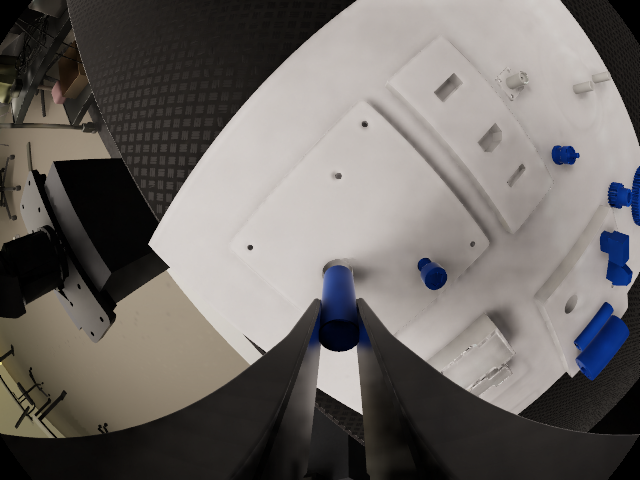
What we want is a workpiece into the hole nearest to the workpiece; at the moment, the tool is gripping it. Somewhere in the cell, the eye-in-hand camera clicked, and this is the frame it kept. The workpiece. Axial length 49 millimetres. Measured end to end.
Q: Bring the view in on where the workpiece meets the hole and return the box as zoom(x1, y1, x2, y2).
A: zoom(260, 210, 390, 340)
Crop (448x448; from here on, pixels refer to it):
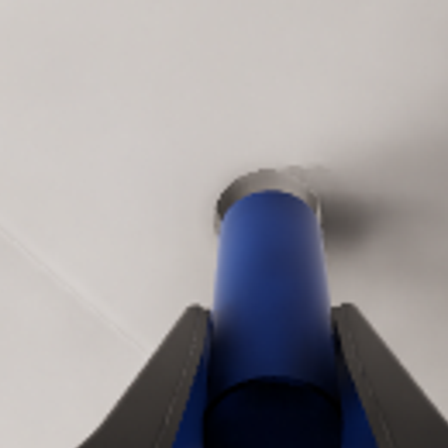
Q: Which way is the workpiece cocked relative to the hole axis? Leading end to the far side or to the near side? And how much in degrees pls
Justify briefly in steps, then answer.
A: If it were straight, the workpiece would be seen about 23° from end-on
It's seen about 26° from end-on
Its rear end leans 26 - 23 = 3° to the far side, so its leading end points to the near side
Answer: 3° to the near side
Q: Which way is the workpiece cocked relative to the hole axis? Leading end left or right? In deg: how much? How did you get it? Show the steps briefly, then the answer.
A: Leading end at [270, 235]
30 mm back along its center line: [272, 342]
If it were straight, that would be at [270, 331]
The difference has a component of 1.7 px right
At about 8.09 px/mm, that's 1.7 / 8.09 = 0.2 mm
Its rear end leans asin(0.2 / 30) = 0° that way
Answer: 0°
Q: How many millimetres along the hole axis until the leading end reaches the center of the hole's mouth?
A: 5.0 mm
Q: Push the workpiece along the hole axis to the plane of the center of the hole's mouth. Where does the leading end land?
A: [270, 223]
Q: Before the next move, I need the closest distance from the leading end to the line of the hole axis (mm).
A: 0.6
